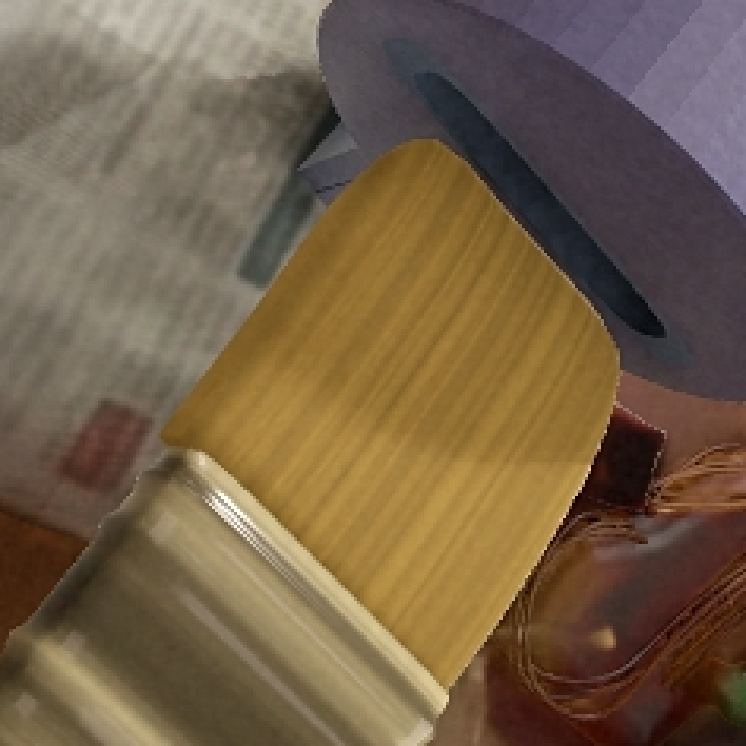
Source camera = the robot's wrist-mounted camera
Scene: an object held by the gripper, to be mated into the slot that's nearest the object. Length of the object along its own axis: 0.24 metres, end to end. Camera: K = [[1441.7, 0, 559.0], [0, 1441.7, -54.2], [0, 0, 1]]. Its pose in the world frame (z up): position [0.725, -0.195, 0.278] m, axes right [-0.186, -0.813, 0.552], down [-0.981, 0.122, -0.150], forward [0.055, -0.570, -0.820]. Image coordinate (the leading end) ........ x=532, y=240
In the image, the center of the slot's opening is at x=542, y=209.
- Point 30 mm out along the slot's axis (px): x=425, y=359
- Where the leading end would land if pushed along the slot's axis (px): x=543, y=225
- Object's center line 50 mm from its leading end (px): x=348, y=505
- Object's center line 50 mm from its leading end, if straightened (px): x=330, y=503
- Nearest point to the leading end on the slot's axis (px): x=530, y=223
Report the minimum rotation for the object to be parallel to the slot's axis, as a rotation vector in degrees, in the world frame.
[-6, -4, 1]
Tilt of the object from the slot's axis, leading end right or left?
Left
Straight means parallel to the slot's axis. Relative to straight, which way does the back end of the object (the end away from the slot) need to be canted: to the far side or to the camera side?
Far side
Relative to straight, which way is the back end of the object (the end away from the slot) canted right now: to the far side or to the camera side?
Camera side
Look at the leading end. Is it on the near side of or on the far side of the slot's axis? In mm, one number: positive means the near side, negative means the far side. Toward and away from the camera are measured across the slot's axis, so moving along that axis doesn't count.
-5.1
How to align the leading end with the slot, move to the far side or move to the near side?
Near side
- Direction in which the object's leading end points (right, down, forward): [0.50, -0.62, 0.61]
